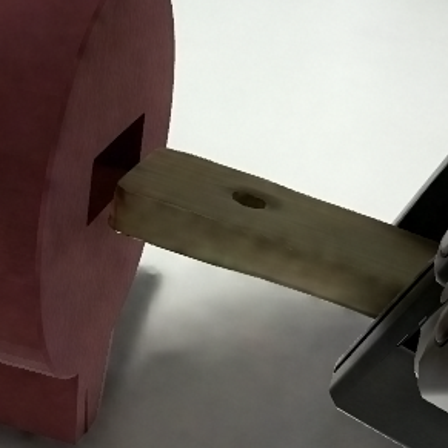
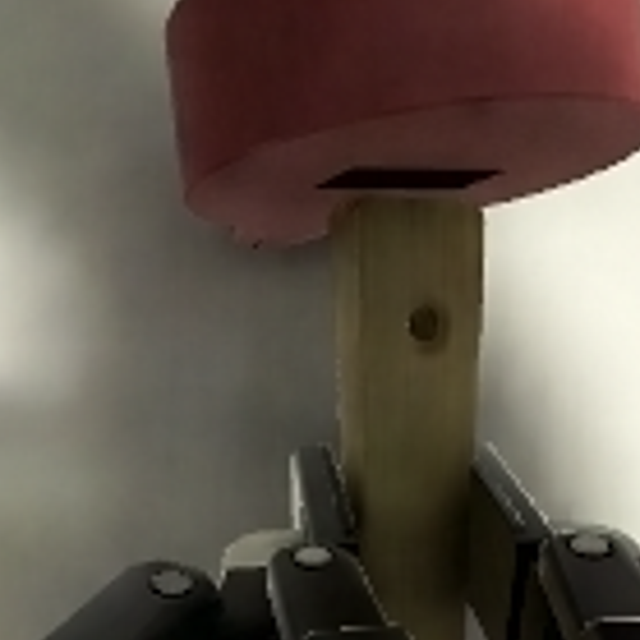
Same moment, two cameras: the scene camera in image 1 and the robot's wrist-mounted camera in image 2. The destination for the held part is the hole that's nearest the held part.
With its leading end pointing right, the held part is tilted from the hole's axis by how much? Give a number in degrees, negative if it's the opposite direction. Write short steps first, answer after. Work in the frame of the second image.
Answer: Leading end at [407, 199]
50 mm back along its center line: [413, 518]
If it were straight, that would be at [441, 520]
The difference has a component of 28.0 px left
At about 6.47 px/mm, that's 28.0 / 6.47 = 4.3 mm
Its rear end leans asin(4.3 / 50) = 5° that way, so its leading end points right
Answer: +5
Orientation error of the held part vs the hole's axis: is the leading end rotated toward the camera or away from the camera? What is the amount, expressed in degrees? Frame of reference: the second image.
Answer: 4° toward
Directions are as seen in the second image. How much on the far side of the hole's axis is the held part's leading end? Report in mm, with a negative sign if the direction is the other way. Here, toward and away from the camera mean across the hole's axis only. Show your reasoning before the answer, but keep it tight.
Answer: The second image: leading end at [407, 199], hole at [410, 179]
The first image: leading end at [131, 183], hole at [117, 165]
Let g be the gap along the axis, d the offset away from the second image's camera, and s the offset to the right in the second image
s ≈ -0.8 mm
In the second image it looks 3.0 mm out along the axis: 0.98 g + 0.22 d = 3.0
In the first image it looks 2.4 mm across the axis (down is positive): 0.53 d - 0.85 s = 2.4
Solving: g = 2.3 mm, d = 3.2 mm
Answer: +3.2
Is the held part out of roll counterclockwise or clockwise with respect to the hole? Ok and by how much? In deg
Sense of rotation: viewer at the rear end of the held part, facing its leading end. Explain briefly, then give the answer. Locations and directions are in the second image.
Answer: Across its leading end, its midline runs from [343, 197] to [467, 201]
Matched to the hole, that would run from [342, 197] to [467, 201]
So it's rolled about 1° clockwise
Answer: 1° clockwise
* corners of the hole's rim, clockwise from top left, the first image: [92, 159], [145, 110], [139, 170], [86, 228]
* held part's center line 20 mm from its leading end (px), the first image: [248, 221]
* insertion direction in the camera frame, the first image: [-0.94, -0.16, 0.31]
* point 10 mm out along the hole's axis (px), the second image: [417, 245]
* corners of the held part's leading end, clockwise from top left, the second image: [329, 201], [357, 193], [483, 198], [451, 205]
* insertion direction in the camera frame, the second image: [-0.11, -0.99, -0.02]
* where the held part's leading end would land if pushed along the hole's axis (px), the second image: [405, 184]
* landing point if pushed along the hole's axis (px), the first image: [118, 180]
